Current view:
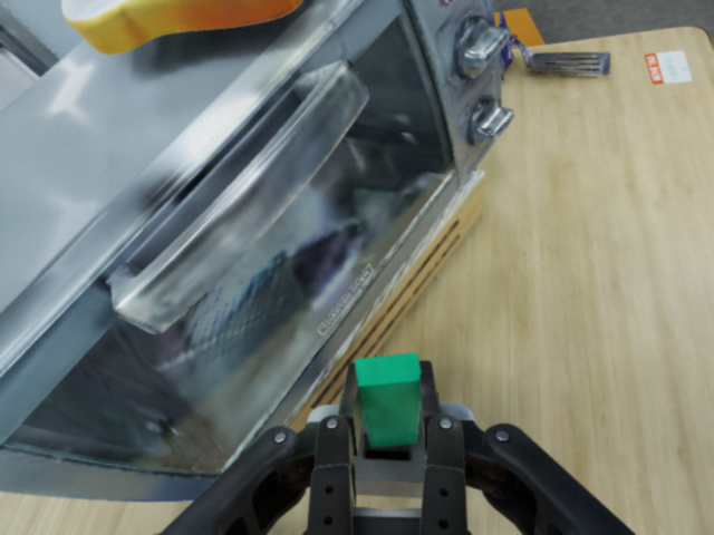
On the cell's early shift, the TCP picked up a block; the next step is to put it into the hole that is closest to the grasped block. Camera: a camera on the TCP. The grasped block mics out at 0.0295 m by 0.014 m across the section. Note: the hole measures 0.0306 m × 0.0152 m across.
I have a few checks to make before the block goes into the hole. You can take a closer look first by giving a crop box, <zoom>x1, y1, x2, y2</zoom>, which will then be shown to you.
<zoom>310, 340, 460, 490</zoom>
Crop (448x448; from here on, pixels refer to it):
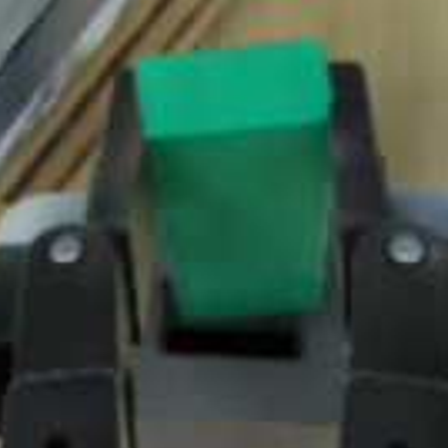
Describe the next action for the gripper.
Twist the block 7° clockwise, as seen from its back end. Move the block 3.3 mm left and 6.9 mm toward the camera. Then guide it straight in.
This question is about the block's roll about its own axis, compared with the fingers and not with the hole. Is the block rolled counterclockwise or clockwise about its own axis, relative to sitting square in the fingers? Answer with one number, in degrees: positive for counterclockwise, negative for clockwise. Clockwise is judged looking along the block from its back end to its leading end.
6
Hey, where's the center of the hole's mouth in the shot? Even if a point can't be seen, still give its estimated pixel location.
(230,317)
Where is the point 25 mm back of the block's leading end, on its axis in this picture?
(243,239)
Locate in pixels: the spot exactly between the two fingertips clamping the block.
(240,113)
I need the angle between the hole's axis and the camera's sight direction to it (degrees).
16
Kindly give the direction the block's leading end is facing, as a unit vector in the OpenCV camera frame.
[0.09, 0.67, 0.74]
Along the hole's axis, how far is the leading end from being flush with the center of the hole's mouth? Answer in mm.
1.5 mm
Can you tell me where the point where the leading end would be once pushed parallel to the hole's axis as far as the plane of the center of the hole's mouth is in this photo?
(246,283)
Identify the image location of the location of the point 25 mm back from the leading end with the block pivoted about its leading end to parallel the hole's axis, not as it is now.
(247,240)
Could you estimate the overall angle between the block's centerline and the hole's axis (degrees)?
2
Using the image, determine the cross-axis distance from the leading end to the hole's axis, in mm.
7.7
